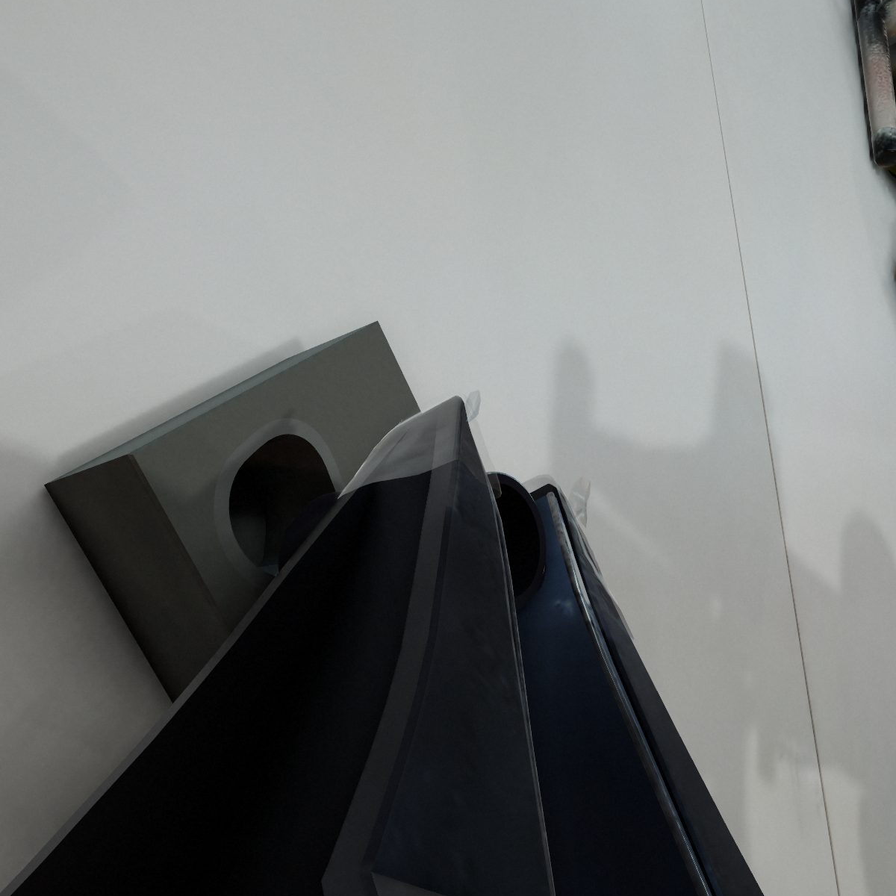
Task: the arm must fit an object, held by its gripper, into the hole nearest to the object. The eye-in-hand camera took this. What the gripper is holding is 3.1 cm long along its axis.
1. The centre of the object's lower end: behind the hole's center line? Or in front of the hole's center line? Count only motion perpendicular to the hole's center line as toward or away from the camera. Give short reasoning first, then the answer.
Leading end at [324, 558], hole at [289, 504]
Gap along the axis ≈ 6.8 mm
Pushed straight in, it lands at [293, 562]
Its miss has a component of 5.6 px toward the viewer
Scale that way ≈ 6.02 px/mm
Offset = 5.6 / 6.02 = 0.9 mm
=> In front

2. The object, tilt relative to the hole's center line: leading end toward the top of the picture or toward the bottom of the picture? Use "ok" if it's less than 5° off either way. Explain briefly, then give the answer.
Leading end at [324, 558]
30 mm back along its center line: [501, 533]
If it were straight, that would be at [500, 532]
The difference has a component of 1.8 px toward the bottom of the picture
At about 9.43 px/mm, that's 1.8 / 9.43 = 0.2 mm
Its tail end leans asin(0.2 / 30) = 0° that way
=> ok
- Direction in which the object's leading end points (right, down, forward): [-0.73, 0.18, 0.66]
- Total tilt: 0°
